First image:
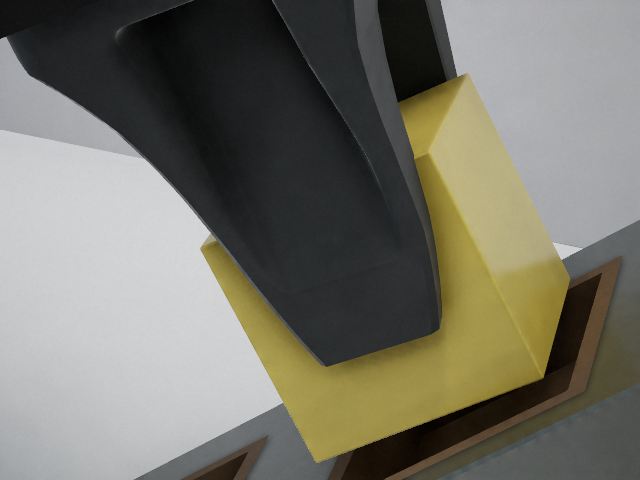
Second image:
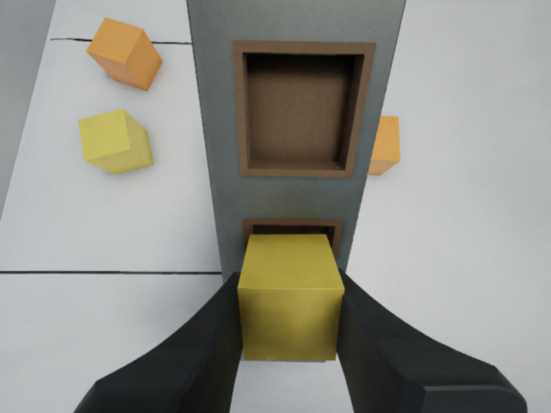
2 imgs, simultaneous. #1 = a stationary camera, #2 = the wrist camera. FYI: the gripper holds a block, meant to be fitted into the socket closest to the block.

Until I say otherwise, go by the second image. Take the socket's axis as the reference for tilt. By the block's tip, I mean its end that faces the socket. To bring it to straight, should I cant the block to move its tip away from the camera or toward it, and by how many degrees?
Tip toward the camera, 6°
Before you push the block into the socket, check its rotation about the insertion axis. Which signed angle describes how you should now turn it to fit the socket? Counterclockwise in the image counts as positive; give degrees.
-2°
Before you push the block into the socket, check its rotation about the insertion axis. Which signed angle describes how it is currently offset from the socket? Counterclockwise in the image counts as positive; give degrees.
+2°
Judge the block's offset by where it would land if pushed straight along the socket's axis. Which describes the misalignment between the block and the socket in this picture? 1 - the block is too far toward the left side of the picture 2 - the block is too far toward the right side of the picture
1
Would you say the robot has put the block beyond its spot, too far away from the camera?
Yes
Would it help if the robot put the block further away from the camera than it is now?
No
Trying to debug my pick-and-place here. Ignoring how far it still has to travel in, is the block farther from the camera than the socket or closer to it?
Farther
